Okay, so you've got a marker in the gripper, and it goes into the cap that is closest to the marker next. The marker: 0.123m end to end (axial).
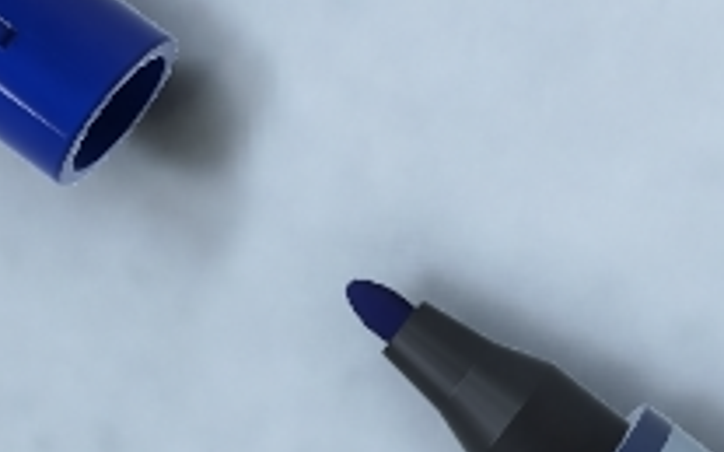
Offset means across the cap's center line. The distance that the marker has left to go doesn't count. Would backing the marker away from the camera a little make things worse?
Yes
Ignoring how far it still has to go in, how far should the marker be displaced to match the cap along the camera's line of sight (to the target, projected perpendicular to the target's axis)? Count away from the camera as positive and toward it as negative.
-4 mm
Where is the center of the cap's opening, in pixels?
(119, 113)
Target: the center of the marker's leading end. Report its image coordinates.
(347, 283)
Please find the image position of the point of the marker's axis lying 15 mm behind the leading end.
(466, 376)
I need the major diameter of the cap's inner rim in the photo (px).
143
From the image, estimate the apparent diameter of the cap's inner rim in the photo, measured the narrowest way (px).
32
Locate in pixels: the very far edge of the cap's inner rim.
(132, 122)
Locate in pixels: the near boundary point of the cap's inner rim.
(105, 103)
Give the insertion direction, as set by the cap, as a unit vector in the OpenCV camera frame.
[-0.80, -0.60, -0.10]
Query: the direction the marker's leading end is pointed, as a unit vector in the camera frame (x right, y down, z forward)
[-0.78, -0.62, -0.03]
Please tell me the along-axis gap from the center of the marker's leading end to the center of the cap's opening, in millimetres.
27
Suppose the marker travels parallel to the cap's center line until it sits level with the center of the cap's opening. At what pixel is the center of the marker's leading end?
(124, 120)
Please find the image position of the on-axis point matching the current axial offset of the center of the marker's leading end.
(348, 280)
